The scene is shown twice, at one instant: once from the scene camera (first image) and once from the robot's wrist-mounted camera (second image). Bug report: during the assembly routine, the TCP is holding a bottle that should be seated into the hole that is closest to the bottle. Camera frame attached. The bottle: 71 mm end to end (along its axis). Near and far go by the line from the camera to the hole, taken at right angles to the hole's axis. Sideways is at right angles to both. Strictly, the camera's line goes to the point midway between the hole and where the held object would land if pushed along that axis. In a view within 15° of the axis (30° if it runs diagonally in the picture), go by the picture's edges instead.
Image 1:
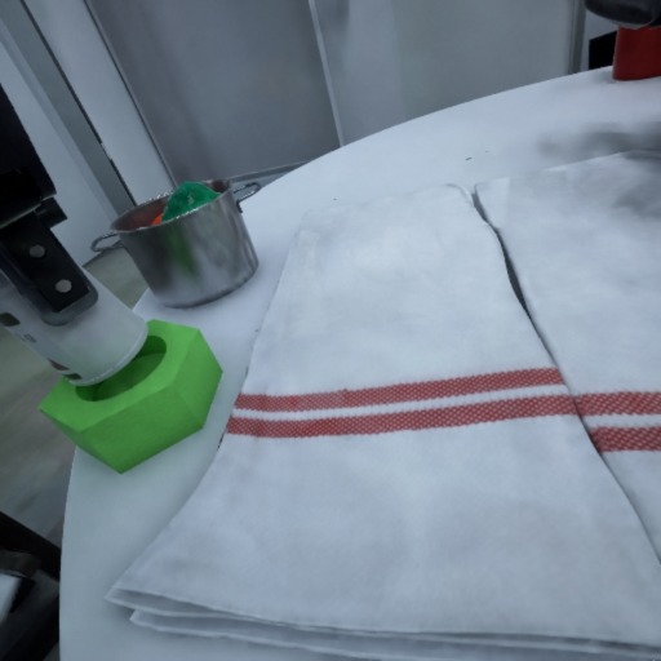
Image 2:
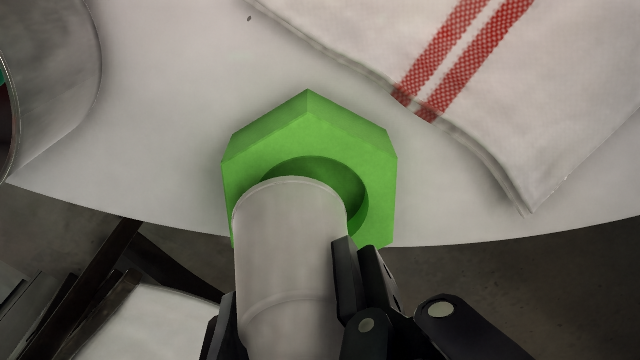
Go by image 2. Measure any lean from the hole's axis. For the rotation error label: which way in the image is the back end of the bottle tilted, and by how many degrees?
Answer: Right, 5°

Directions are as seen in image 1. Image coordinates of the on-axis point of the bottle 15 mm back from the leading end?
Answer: (86, 329)

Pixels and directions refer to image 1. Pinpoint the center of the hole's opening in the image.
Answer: (122, 365)

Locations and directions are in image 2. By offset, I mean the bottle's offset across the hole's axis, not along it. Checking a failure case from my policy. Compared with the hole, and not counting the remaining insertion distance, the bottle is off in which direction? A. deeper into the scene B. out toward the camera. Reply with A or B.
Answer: A

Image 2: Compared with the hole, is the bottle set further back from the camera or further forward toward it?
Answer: Further back

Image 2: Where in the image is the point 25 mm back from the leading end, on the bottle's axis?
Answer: (292, 264)

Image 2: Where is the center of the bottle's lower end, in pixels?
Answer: (289, 220)

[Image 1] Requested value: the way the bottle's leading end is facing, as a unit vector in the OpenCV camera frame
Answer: [0.31, 0.68, 0.67]

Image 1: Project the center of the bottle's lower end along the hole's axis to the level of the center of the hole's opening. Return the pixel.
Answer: (116, 359)

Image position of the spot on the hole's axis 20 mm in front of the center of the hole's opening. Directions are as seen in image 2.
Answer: (310, 232)

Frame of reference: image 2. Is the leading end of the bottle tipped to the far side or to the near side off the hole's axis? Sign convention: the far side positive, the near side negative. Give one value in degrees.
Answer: -7

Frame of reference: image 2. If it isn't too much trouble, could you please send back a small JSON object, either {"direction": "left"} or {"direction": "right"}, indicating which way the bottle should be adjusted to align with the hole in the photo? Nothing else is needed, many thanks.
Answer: {"direction": "right"}

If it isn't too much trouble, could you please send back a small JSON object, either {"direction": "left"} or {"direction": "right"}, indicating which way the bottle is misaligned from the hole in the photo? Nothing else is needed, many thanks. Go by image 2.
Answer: {"direction": "left"}

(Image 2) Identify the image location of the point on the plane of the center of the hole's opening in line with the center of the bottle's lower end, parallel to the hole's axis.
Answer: (290, 211)

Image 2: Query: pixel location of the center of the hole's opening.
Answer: (310, 205)

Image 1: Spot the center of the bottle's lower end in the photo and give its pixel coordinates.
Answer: (108, 349)
